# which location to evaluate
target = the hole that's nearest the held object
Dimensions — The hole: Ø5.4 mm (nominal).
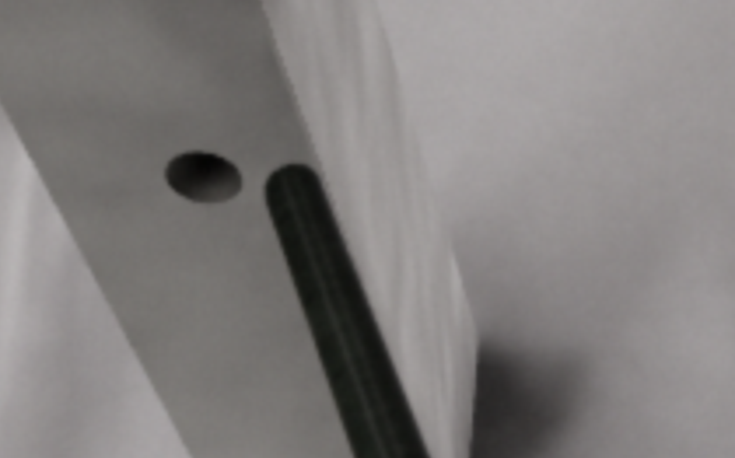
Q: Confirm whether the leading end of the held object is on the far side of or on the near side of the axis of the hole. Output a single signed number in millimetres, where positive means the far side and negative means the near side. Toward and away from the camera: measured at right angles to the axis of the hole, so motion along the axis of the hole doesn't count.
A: -6.5
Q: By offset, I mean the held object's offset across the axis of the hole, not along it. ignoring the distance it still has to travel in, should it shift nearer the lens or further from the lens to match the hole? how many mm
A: further from the lens, 6.5 mm
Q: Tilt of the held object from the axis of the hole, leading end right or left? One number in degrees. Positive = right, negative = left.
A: -21
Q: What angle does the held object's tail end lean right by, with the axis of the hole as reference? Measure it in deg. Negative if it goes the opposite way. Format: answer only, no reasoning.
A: +21
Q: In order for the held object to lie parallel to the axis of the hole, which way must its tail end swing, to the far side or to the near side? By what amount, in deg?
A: 8 deg to the far side
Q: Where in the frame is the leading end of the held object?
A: (288, 177)
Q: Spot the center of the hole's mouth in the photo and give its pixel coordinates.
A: (203, 178)
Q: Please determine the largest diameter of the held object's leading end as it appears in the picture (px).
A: 60
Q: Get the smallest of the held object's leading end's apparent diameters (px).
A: 42
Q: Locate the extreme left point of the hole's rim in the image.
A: (165, 170)
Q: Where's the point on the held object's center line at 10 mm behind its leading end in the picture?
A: (329, 287)
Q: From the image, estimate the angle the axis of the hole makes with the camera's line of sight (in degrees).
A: 50
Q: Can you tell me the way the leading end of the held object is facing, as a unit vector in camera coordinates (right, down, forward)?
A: [-0.30, -0.67, 0.68]
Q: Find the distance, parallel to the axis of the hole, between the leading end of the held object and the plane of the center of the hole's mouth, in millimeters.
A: 4.1 mm
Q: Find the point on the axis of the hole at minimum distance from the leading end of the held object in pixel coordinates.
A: (194, 223)
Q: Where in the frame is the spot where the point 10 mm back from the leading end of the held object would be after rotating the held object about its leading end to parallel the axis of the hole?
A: (268, 299)
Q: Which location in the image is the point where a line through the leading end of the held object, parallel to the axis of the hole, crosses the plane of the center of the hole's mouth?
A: (296, 131)
